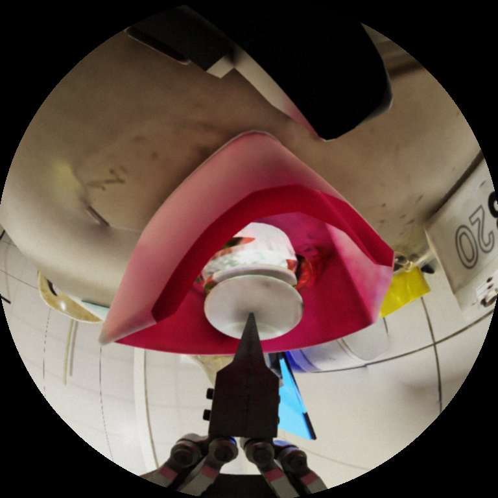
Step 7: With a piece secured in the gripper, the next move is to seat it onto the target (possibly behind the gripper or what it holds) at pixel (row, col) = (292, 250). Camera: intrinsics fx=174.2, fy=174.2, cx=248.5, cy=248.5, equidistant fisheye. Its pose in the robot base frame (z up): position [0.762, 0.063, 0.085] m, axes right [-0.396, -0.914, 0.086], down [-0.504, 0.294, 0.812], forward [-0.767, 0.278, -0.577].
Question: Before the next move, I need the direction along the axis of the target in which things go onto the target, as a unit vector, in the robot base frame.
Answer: [0.00, 0.00, -1.00]

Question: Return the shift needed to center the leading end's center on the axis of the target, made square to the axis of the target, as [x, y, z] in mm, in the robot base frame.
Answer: [-0.4, 0.7, 0.0]
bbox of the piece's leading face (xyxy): [204, 274, 303, 337]
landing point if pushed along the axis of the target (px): [251, 291]
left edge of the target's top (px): [204, 295]
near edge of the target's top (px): [248, 270]

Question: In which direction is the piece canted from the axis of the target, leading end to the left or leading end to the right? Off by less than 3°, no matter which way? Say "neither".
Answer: right

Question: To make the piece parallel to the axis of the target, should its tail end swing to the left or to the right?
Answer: right
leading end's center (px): [253, 312]
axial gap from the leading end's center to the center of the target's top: 12 mm

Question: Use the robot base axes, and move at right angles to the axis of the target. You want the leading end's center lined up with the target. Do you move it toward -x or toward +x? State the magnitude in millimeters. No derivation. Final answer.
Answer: 0 mm
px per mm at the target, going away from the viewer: 0.6

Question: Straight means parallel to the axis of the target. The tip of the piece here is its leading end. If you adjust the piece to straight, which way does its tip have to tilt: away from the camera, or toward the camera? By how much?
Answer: Toward the camera, 25 degrees
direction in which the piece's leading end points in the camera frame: [0.04, -0.50, 0.87]
